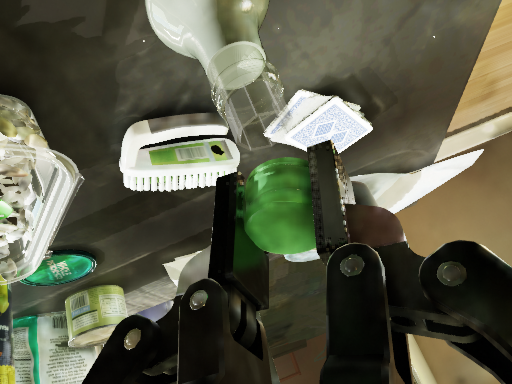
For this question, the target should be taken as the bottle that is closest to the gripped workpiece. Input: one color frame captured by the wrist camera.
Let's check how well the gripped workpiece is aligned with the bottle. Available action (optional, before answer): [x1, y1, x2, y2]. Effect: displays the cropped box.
[160, 90, 350, 280]
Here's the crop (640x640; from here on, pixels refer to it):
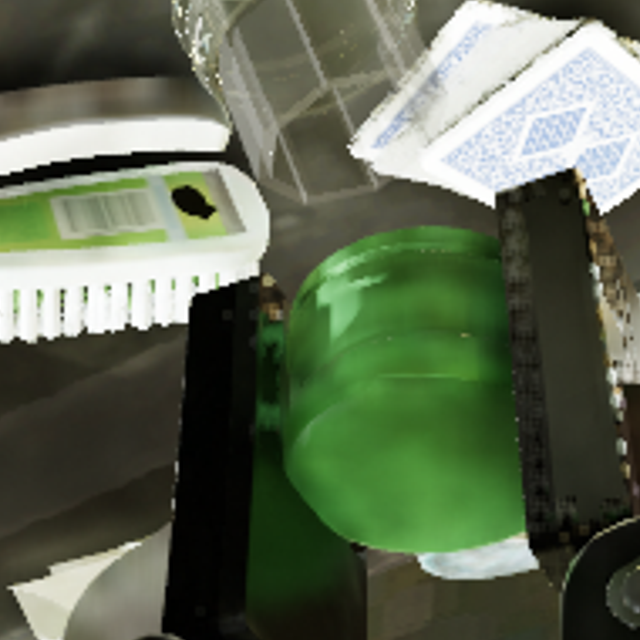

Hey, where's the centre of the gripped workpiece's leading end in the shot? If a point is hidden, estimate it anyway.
(425, 323)

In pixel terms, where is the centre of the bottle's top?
(352, 139)

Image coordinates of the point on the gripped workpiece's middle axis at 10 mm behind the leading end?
(429, 407)

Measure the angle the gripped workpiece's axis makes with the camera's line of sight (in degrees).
47

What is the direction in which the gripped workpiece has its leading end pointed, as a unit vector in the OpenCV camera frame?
[0.01, -0.75, 0.67]

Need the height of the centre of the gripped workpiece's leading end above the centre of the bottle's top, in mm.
20.5

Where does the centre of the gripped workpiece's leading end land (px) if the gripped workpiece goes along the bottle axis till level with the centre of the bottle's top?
(352, 153)

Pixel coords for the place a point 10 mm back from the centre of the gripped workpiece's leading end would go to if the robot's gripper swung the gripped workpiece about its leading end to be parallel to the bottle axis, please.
(464, 415)

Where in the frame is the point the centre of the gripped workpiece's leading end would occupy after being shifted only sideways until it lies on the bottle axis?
(426, 310)

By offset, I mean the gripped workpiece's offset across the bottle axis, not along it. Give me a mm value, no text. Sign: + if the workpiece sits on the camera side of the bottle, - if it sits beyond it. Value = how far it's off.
-2.2

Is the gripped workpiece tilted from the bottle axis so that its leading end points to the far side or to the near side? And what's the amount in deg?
17° to the far side

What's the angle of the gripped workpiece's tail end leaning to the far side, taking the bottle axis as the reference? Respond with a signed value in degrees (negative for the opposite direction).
-17

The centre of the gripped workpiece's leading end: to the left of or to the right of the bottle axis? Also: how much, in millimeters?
0.6 mm left
